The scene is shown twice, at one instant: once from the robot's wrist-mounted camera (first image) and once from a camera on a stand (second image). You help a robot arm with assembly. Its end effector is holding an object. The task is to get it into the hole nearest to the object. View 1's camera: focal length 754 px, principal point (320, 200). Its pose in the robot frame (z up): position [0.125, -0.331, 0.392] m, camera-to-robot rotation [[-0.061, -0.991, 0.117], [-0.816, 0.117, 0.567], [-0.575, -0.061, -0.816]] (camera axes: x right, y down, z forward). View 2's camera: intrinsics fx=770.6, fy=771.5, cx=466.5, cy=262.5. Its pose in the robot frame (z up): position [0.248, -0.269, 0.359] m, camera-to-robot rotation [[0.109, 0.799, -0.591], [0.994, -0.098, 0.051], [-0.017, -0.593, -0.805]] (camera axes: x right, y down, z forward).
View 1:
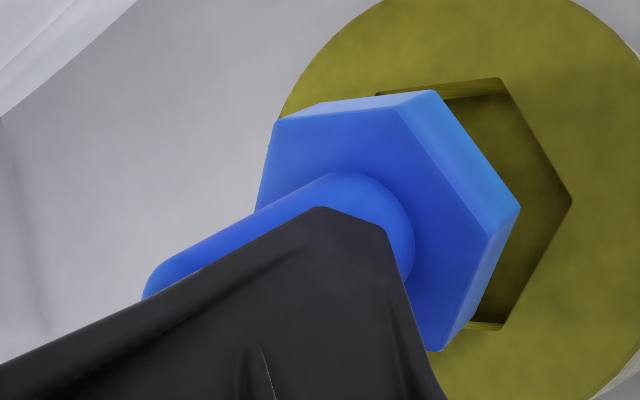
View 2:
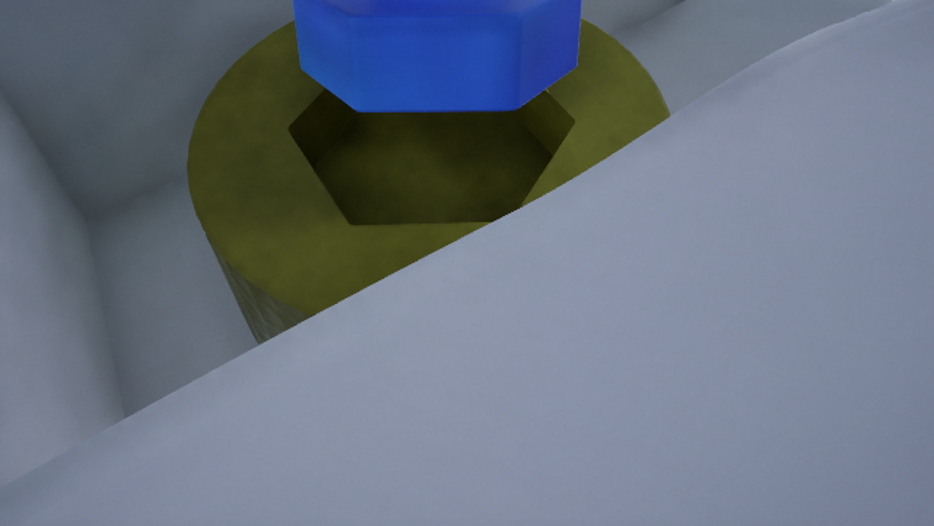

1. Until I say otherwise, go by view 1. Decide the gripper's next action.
Swing the object's rear end 22° up in the image, pivoting on its leading end. Then guide it straight in.
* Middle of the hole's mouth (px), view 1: (434, 204)
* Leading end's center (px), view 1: (395, 208)
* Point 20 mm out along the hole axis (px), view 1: (382, 197)
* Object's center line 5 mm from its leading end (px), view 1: (382, 217)
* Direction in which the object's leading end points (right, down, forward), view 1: [0.55, -0.31, 0.77]
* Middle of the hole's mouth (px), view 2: (431, 124)
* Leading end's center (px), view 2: (439, 69)
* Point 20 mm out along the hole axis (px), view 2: (424, 36)
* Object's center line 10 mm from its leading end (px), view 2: (437, 11)
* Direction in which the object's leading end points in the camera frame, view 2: [0.01, 0.85, 0.53]
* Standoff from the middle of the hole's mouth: 12 mm
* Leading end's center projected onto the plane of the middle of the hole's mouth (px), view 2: (442, 119)
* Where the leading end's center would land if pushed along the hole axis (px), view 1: (424, 211)
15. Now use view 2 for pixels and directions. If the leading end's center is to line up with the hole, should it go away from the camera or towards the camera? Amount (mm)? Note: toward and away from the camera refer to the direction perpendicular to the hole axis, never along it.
1 mm towards
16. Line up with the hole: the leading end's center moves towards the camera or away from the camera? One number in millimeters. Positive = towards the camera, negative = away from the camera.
1
